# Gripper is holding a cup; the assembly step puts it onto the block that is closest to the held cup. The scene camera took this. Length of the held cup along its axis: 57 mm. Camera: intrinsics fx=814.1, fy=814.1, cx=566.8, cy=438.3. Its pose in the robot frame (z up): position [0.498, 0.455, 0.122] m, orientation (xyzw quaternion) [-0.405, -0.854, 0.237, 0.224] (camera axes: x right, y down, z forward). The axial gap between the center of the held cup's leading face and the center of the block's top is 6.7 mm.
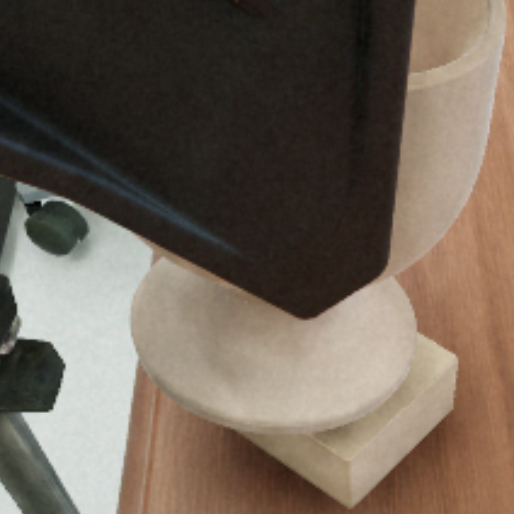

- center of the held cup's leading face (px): (281, 332)
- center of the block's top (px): (338, 360)
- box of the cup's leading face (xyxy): [133, 242, 413, 438]
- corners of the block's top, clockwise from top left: (204, 364), (330, 274), (461, 356), (348, 462)
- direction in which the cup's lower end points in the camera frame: [-0.28, 0.58, 0.76]
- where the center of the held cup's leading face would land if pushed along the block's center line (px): (284, 360)
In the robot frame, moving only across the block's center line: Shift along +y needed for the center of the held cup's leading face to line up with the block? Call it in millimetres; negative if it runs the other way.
6
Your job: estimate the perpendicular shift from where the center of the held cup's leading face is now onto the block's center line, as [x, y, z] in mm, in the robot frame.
[-6.1, 5.9, 0.0]
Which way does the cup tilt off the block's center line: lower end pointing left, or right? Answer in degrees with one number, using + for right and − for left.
-5
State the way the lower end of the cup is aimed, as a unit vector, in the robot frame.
[0.06, -0.07, -1.00]
